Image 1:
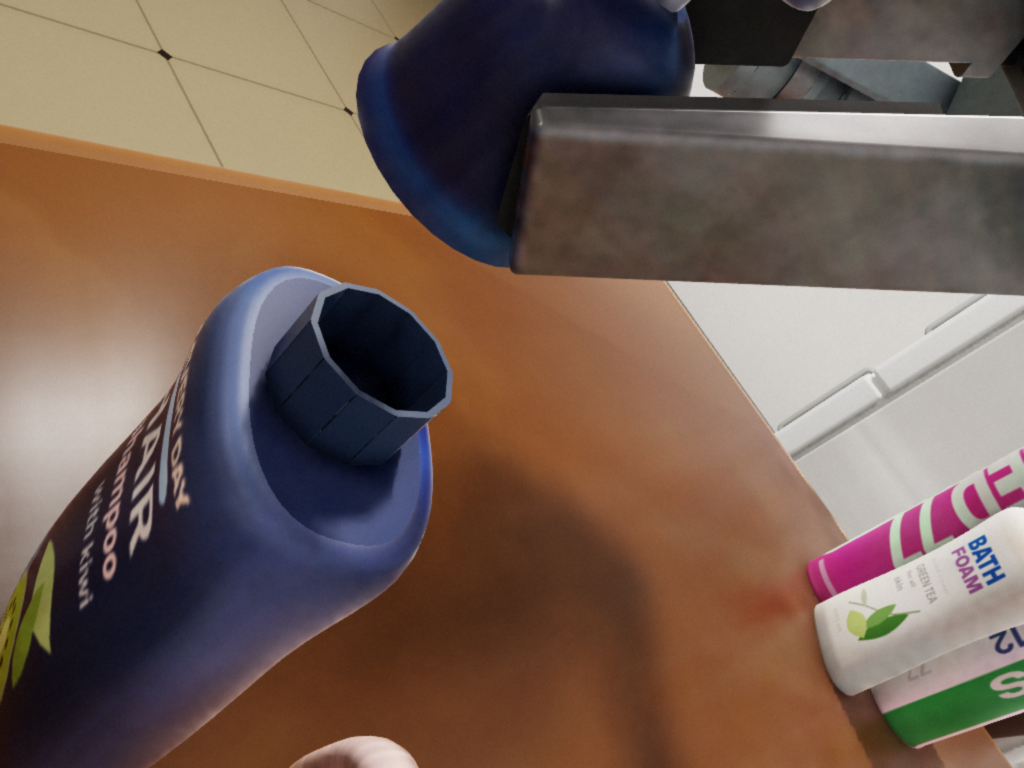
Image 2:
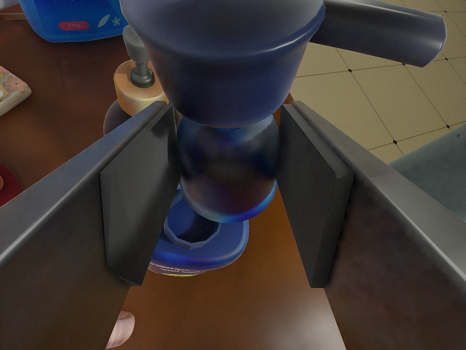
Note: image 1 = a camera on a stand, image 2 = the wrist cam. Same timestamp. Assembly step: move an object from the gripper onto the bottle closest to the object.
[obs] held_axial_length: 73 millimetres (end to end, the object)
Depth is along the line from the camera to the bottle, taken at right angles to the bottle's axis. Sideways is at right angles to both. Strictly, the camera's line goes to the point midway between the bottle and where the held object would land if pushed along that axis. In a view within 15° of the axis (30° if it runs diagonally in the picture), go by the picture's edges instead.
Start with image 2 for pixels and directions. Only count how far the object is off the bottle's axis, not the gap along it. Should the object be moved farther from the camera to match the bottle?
No
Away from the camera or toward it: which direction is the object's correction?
Toward the camera.
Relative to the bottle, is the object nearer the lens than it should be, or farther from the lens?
Farther
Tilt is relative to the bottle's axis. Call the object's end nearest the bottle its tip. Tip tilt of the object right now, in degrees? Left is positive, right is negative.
-14°
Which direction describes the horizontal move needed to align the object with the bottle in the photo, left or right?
Left
